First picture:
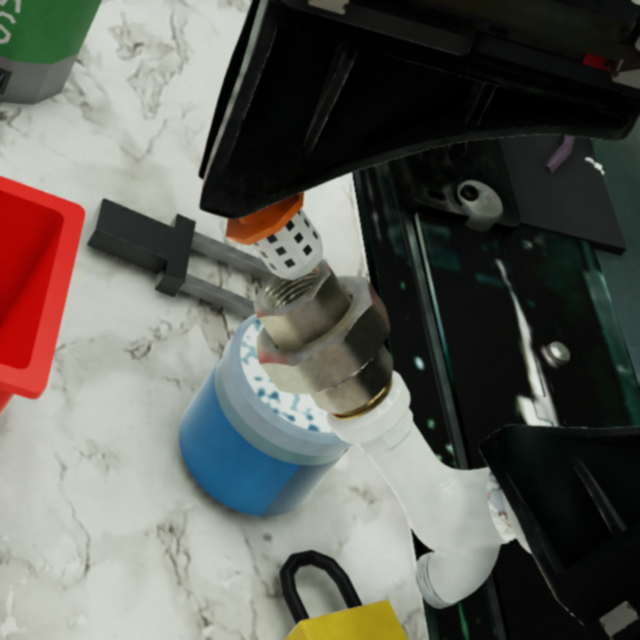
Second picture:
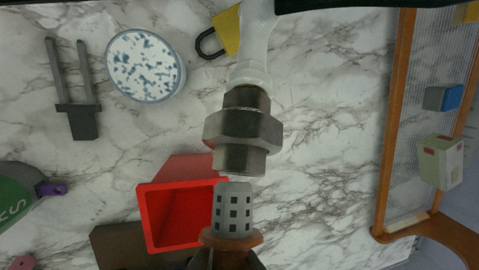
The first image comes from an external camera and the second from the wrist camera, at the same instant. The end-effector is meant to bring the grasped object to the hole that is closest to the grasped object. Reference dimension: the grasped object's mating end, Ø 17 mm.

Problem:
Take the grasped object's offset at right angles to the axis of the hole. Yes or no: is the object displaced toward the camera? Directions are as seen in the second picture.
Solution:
Yes
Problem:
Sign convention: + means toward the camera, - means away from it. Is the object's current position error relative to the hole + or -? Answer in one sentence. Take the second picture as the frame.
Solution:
The error is +.
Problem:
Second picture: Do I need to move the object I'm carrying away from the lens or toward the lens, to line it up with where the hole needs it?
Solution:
I need to move it away from the lens.
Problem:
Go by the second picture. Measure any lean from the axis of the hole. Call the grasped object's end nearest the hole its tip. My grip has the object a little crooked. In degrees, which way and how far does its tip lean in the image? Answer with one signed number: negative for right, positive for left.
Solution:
4°
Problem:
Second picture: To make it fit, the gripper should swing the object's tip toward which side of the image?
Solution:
Right
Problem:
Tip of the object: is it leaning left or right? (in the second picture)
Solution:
Left.
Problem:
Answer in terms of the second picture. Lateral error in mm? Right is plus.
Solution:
-2.1 mm
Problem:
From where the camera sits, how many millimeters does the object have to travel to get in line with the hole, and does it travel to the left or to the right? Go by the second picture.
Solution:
2.1 mm, to the right
